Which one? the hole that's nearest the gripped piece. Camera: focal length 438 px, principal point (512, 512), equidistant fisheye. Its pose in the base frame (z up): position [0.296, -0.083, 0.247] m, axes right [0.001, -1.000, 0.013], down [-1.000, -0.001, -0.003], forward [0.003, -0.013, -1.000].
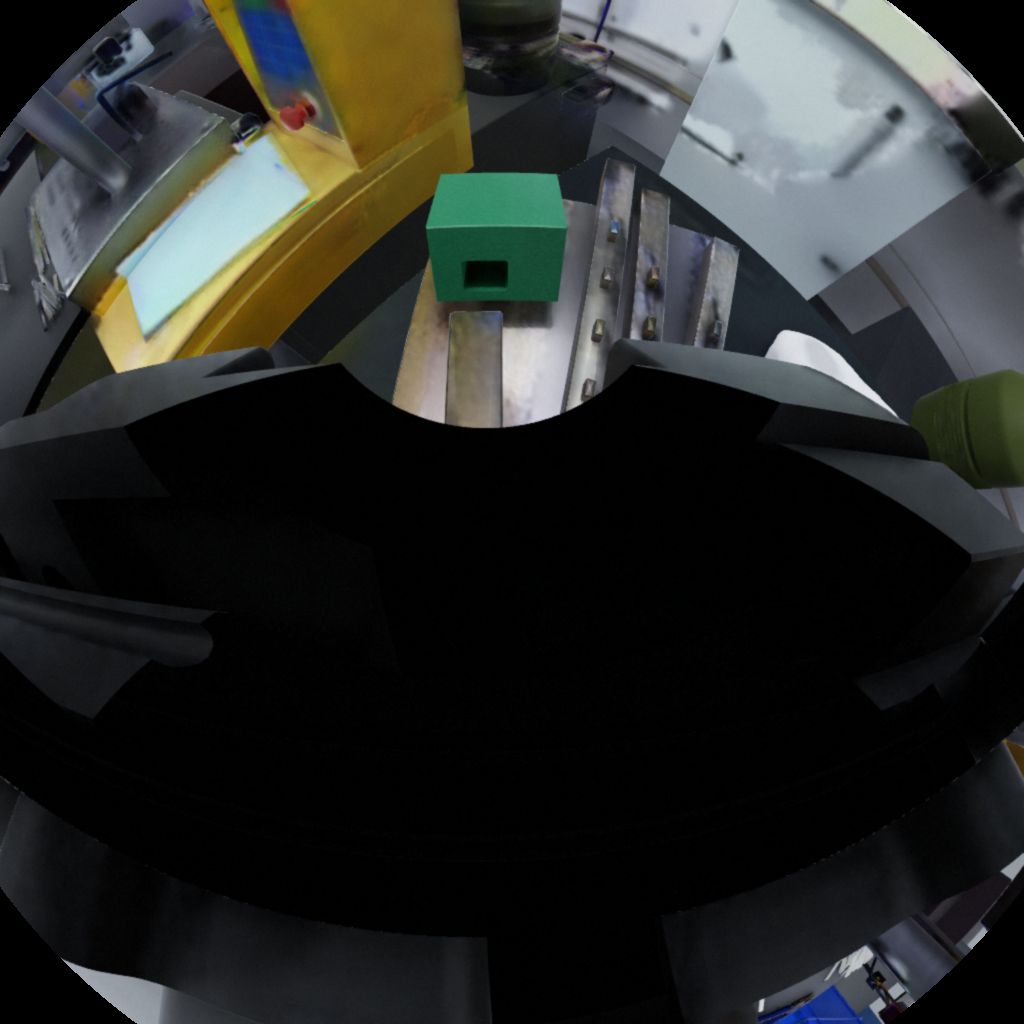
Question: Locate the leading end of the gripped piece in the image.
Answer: (477, 322)
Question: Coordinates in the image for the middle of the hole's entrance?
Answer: (485, 276)
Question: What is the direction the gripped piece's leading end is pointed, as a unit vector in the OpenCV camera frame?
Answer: [-0.01, -0.98, 0.18]
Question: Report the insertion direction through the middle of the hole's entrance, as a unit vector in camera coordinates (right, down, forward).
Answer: [0.00, -0.93, 0.37]
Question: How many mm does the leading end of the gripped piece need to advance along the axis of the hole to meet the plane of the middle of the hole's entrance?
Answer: 35 mm
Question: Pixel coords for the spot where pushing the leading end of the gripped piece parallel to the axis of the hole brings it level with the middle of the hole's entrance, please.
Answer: (481, 266)
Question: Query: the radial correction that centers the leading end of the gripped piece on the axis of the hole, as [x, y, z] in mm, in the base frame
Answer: [-2.0, -1.4, -5.1]
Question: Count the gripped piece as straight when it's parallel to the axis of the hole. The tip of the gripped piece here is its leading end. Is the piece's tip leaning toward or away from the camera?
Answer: It's leaning toward the camera.
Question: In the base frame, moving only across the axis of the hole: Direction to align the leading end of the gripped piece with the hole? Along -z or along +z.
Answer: -z
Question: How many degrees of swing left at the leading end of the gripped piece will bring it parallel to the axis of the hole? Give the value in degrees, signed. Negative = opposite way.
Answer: -2
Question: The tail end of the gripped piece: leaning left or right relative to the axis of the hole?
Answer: right
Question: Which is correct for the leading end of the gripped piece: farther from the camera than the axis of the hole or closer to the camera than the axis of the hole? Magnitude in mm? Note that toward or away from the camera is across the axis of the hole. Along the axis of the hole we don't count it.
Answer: closer, 5 mm
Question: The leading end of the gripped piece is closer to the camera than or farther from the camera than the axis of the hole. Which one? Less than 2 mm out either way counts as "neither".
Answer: closer
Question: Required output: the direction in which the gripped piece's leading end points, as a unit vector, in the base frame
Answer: [0.98, 0.01, -0.17]
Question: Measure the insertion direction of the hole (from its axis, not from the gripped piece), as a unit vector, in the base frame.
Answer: [0.93, 0.00, -0.37]
